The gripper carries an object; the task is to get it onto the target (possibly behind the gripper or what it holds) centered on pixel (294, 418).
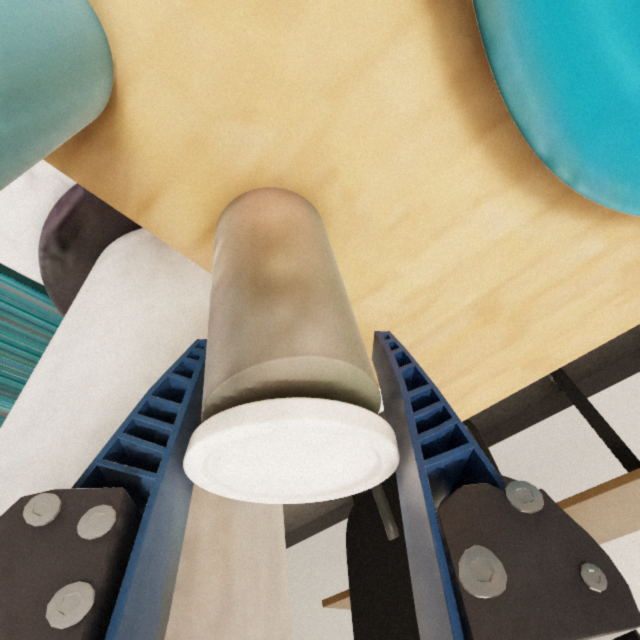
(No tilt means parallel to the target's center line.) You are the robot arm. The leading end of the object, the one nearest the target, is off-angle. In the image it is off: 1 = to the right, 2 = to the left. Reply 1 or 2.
1

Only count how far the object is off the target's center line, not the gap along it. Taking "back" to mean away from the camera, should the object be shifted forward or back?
forward

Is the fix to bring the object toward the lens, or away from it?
Toward the lens, 2 mm.

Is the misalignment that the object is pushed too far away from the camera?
Yes

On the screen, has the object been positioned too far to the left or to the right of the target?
It has been positioned too far to the left.

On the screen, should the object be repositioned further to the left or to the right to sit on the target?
It should be repositioned further to the right.

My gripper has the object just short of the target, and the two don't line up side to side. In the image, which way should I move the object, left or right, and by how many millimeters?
Right, 1 mm

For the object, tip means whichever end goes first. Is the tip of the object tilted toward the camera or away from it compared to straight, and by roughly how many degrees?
Toward the camera, 6°
